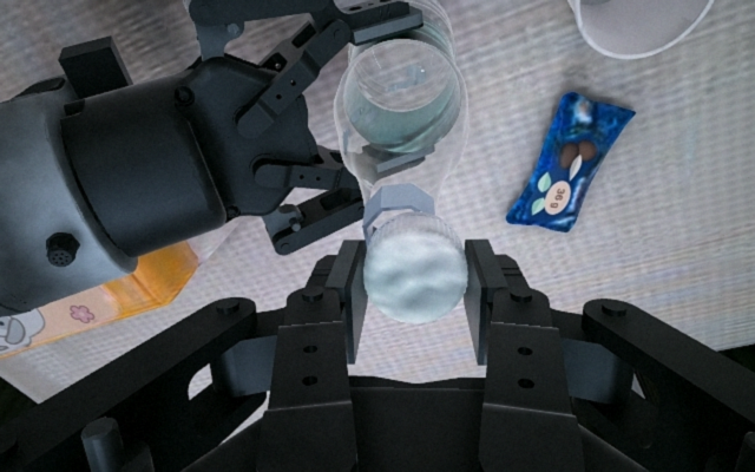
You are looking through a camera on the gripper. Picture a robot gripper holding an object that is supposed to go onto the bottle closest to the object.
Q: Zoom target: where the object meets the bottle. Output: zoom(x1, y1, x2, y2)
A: zoom(320, 160, 500, 340)
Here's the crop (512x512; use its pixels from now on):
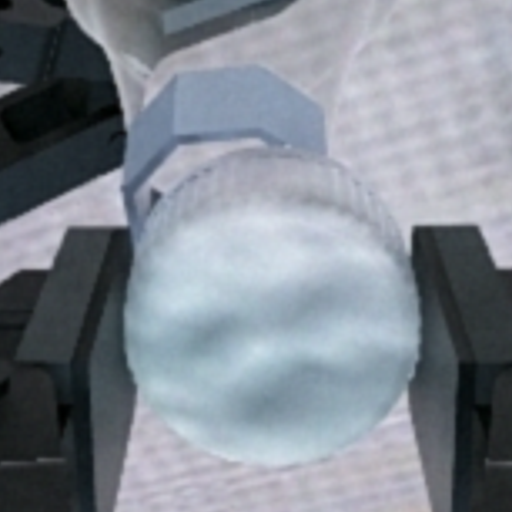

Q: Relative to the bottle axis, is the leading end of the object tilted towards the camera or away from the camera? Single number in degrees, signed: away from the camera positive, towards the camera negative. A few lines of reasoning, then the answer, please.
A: If it were straight, the object would be seen about 40° from end-on
It's seen about 23° from end-on
Its rear end leans 40 - 23 = 17° towards the camera, so its leading end points away from the camera
Answer: 17

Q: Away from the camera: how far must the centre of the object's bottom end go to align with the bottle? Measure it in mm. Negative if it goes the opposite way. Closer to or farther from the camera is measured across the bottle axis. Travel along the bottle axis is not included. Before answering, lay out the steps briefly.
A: Leading end at (270, 275), bottle at (228, 215)
Gap along the axis ≈ 8.2 mm
Pushed straight on, it lands at (269, 230)
Its miss has a component of 15.6 px away from the camera
Scale that way ≈ 6.62 px/mm
Offset = 15.6 / 6.62 = 2.4 mm
Answer: -2.4

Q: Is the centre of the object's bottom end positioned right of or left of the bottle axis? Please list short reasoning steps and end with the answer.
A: Leading end at (270, 275), bottle at (228, 215)
Gap along the axis ≈ 8.2 mm
Pushed straight on, it lands at (269, 230)
Its miss has a component of 41.1 px right
Scale that way ≈ 8.4 px/mm
Offset = 41.1 / 8.4 = 4.9 mm
Answer: Right
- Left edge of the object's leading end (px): (135, 274)
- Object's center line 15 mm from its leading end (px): (271, 332)
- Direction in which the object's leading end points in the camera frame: [0.07, -0.36, 0.93]
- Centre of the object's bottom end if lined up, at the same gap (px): (228, 259)
